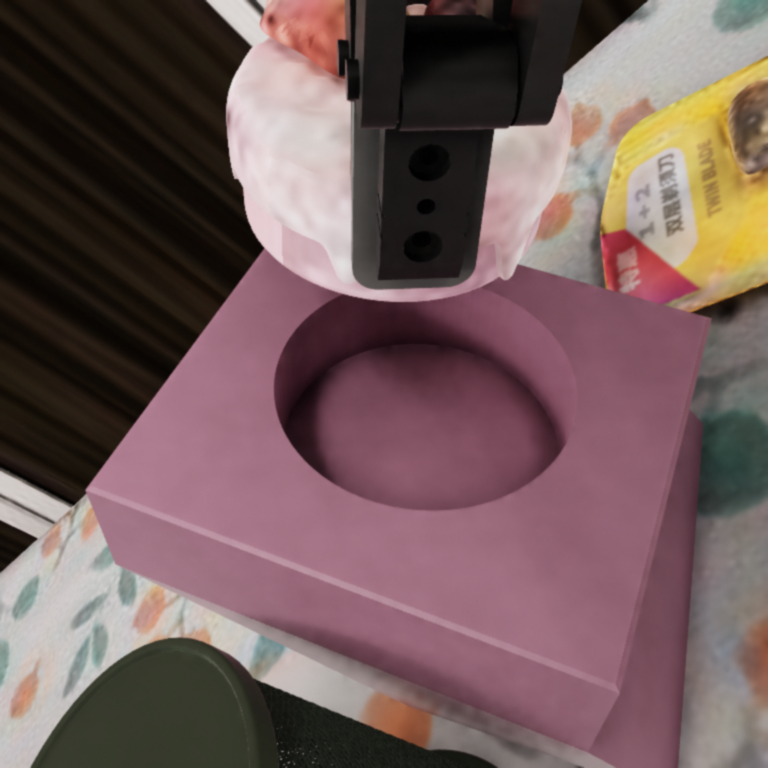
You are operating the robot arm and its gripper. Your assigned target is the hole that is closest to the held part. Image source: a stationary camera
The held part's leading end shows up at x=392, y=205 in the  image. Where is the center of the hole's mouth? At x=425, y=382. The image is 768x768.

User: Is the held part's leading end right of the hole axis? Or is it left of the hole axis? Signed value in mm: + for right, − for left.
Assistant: -9
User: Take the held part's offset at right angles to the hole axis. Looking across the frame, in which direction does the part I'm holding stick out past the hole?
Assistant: To the left.
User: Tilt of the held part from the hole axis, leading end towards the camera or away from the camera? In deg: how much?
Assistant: towards, 1.0 deg
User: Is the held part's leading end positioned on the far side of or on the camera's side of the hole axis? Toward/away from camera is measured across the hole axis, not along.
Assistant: far side
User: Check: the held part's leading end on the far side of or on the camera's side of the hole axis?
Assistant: far side
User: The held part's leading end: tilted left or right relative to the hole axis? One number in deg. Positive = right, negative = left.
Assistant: -2.2
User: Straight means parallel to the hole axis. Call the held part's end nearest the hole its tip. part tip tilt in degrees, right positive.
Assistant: -2.2
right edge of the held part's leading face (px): x=536, y=217
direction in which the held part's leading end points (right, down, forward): [-0.06, 0.66, 0.75]
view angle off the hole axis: 40.6 deg
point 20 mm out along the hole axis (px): x=430, y=320
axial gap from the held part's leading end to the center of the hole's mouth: 35 mm
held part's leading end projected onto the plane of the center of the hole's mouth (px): x=388, y=321
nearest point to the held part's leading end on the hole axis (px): x=434, y=266
